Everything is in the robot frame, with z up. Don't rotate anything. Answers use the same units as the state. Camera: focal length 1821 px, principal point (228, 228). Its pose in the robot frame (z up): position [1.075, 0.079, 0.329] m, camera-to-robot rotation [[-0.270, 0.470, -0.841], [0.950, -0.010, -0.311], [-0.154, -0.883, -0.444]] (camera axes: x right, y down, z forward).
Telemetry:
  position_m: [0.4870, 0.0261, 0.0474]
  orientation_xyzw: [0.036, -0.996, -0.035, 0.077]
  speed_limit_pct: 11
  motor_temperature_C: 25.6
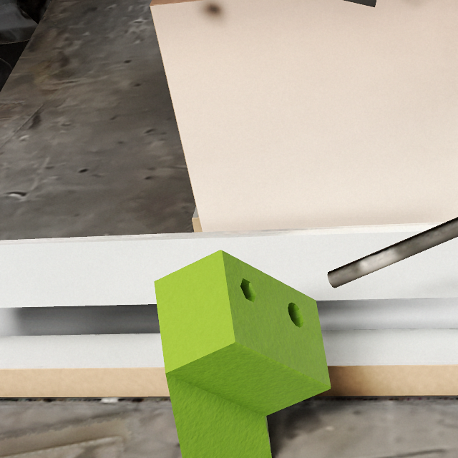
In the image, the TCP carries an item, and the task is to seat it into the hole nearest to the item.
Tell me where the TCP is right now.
[0.4870, 0.0261, 0.0474]
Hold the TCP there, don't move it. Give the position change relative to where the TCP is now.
[0.0000, 0.0000, 0.0000]
